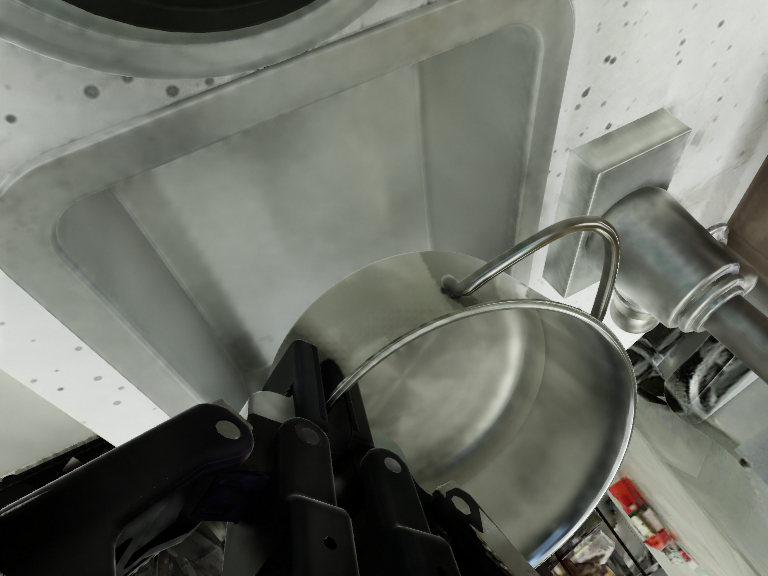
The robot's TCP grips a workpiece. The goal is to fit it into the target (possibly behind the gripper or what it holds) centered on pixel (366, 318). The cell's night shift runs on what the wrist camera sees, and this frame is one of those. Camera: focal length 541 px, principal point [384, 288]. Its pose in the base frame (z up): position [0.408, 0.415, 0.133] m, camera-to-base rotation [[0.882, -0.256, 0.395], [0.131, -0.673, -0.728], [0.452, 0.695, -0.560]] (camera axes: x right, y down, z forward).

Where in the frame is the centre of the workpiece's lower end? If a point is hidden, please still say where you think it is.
[402, 376]
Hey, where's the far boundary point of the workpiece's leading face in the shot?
[447, 448]
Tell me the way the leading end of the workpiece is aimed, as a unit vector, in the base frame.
[0.13, -0.38, -0.91]
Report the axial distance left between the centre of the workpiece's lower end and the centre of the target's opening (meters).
0.0337 m
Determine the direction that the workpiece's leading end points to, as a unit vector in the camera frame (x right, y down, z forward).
[-0.35, -0.41, 0.84]
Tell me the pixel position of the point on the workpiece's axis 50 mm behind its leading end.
[458, 457]
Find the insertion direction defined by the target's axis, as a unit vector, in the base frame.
[0.00, 0.00, -1.00]
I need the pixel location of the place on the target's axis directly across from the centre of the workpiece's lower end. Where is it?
[401, 377]
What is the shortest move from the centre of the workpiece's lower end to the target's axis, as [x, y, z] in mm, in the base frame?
[-0.4, -0.4, 0.0]
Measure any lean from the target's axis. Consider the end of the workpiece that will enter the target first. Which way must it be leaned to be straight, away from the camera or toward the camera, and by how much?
Toward the camera, 24°
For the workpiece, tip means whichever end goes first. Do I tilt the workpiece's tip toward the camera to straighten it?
Yes.
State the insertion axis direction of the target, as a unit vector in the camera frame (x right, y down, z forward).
[-0.45, -0.69, 0.56]
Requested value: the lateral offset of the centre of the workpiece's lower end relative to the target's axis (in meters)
0.0006 m
